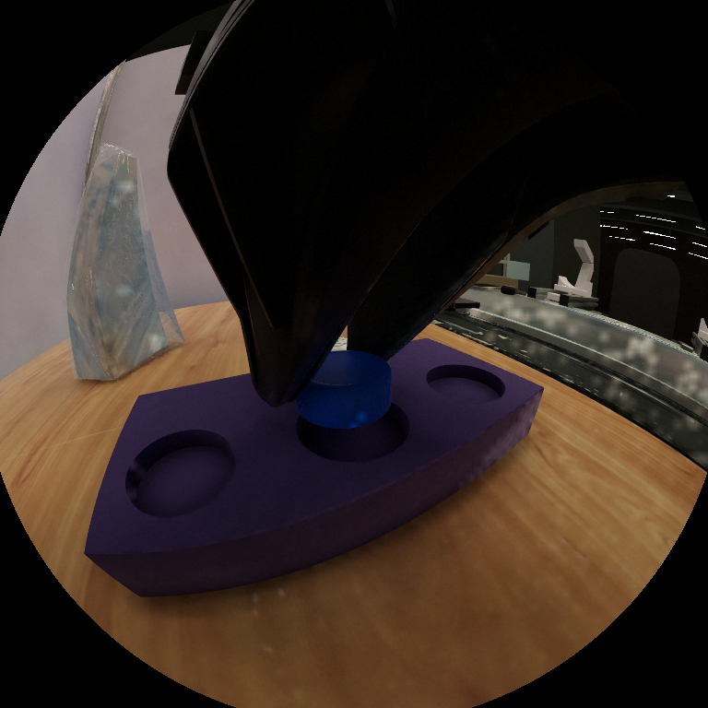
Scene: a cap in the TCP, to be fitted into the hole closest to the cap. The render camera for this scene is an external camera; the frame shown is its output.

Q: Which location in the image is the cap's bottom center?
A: x=343, y=400
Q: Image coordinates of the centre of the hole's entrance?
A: x=352, y=422
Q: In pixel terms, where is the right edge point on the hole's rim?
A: x=408, y=419
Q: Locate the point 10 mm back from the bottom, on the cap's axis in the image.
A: x=342, y=371
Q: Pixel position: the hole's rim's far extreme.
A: x=351, y=394
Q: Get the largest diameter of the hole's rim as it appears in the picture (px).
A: 114 px
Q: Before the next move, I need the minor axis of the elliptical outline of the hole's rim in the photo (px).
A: 68 px
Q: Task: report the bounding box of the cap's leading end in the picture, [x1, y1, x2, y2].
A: [296, 378, 390, 428]
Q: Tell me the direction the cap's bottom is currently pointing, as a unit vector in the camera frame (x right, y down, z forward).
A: [0.02, 0.93, 0.36]
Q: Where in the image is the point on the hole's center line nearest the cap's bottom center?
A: x=352, y=406
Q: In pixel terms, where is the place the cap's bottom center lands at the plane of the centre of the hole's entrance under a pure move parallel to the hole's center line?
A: x=343, y=415
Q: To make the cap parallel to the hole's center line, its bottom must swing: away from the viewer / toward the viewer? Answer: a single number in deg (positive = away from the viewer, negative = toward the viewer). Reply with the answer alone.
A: 0
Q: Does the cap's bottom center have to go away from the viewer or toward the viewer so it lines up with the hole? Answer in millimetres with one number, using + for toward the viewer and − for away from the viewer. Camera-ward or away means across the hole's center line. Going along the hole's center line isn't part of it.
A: 4
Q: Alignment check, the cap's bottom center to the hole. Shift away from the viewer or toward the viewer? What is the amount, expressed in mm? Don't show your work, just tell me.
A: Toward, 4 mm
